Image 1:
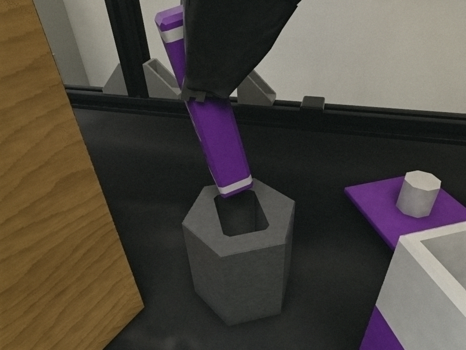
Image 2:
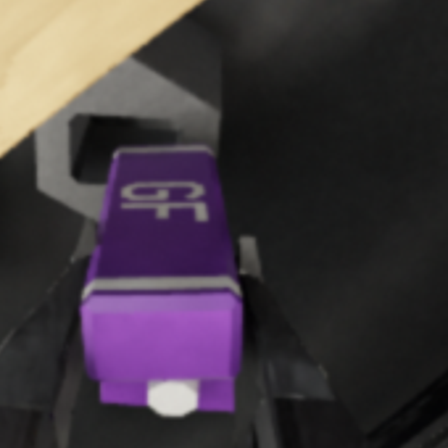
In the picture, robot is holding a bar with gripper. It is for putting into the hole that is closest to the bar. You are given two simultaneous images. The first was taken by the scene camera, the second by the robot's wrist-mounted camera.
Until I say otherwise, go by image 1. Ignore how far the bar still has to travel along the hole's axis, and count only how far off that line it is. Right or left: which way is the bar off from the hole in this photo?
It's off to the left.

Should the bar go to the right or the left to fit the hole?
It should go to the right.

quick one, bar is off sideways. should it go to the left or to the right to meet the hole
to the right

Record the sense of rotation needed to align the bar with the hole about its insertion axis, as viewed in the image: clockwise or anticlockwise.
clockwise

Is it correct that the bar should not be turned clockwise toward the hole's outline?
No

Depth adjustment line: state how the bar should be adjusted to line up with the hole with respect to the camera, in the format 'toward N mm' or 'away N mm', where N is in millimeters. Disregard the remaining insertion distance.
toward 9 mm

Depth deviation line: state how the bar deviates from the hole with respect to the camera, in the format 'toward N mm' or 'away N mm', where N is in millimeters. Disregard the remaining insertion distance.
away 9 mm

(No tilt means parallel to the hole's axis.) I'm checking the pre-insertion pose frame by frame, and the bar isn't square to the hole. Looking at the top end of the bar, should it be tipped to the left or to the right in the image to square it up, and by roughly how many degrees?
To the right, about 12°

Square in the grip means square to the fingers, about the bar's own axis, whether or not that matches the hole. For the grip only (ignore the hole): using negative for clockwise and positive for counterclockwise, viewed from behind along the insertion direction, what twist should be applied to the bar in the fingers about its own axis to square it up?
-7°

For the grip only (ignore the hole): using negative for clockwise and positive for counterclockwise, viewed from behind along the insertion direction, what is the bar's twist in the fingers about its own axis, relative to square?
7°

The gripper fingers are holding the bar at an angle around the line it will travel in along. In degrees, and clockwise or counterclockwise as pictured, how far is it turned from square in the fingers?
7 degrees, counterclockwise
